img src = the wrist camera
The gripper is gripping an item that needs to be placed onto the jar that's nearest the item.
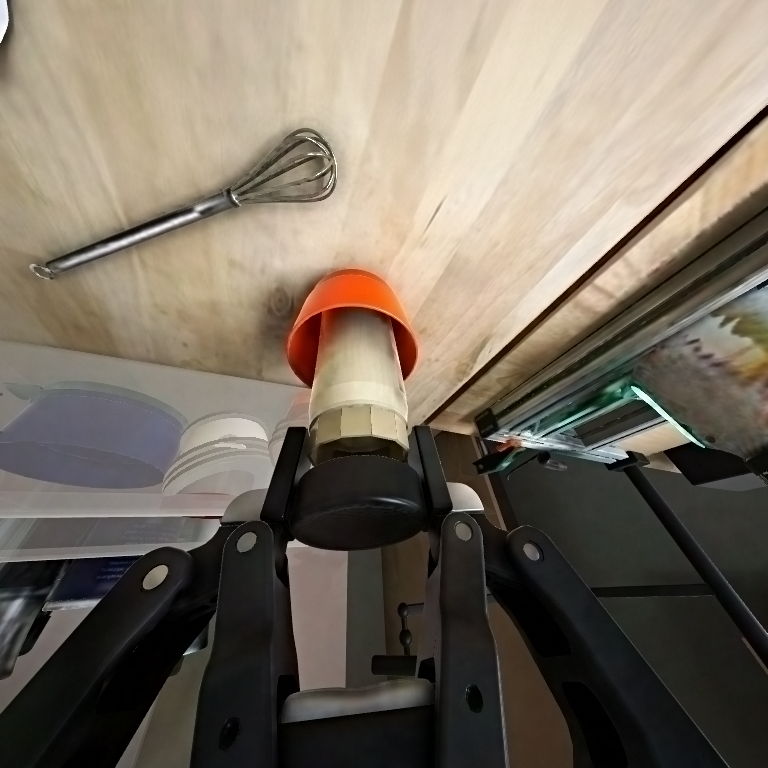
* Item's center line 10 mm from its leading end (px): (360, 514)
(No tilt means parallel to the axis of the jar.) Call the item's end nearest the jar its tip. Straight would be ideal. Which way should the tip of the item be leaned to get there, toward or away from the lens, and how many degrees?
Toward the lens, 9°
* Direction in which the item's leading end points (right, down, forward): [-0.07, -0.66, 0.75]
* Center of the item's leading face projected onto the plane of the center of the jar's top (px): (360, 460)
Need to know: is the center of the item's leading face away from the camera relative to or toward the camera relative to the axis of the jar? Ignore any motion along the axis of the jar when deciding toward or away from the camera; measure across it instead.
Away
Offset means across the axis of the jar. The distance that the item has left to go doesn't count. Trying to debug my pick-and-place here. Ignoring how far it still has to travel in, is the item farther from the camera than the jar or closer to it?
Farther
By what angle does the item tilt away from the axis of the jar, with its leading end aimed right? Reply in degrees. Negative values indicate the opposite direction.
+1
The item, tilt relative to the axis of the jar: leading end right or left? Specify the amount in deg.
1 degree right
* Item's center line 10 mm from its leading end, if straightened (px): (360, 516)
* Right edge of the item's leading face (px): (419, 485)
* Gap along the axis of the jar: 11.4 mm
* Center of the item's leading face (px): (360, 487)
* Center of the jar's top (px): (359, 458)
